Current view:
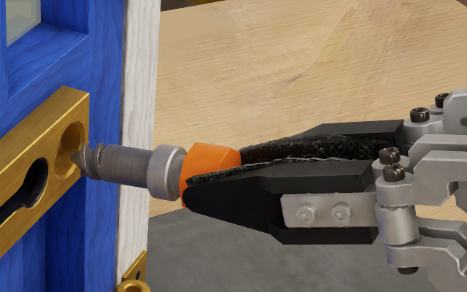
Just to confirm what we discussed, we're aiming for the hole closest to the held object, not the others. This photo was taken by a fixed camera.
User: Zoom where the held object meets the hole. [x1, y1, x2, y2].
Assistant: [0, 50, 210, 260]
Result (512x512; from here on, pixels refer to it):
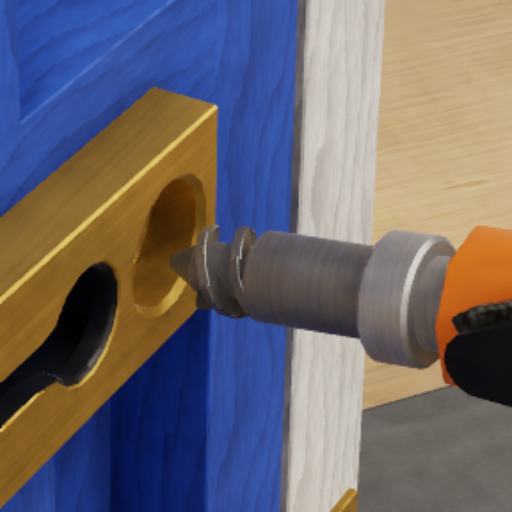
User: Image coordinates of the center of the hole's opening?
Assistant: [167, 245]
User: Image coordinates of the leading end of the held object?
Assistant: [172, 261]
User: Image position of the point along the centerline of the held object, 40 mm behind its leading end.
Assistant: [447, 305]
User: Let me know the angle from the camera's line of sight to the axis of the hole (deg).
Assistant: 66°
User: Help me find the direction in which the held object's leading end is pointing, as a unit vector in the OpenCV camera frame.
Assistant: [-0.92, -0.13, 0.38]
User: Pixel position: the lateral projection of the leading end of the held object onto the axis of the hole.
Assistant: [177, 248]
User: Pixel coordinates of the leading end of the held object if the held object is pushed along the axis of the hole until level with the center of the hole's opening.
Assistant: [162, 258]
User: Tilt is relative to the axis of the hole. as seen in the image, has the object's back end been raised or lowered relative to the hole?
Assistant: it's been raised.
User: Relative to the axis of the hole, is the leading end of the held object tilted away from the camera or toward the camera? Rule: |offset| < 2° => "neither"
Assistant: Away
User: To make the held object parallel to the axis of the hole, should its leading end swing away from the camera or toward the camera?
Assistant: Toward
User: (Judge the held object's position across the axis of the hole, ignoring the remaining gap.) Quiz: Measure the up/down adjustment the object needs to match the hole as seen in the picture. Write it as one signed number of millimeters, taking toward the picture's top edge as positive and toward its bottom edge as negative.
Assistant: +1.9 mm
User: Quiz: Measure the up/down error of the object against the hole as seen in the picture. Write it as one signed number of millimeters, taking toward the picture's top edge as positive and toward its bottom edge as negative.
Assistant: -1.9 mm
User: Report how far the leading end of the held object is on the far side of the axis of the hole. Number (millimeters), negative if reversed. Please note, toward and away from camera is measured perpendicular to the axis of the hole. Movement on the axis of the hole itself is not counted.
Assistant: -0.2
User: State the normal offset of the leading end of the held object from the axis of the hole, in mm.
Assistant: 1.9 mm
